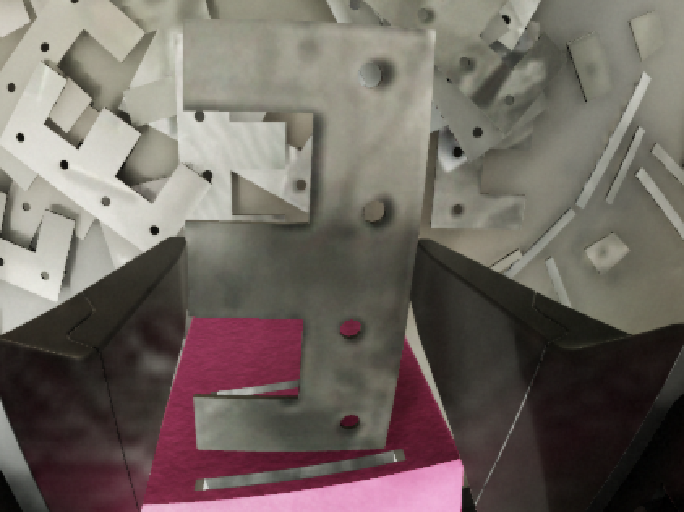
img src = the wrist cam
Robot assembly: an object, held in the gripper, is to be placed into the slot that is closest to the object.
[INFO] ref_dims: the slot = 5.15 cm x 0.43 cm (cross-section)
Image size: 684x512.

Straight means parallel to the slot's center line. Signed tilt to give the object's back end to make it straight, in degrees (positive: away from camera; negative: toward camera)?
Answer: +3°

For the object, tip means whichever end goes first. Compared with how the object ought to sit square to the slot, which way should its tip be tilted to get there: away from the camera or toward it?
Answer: Toward it

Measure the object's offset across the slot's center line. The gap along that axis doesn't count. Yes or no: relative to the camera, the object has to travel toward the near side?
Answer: Yes

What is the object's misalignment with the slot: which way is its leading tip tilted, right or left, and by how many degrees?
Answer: Left, 12 degrees
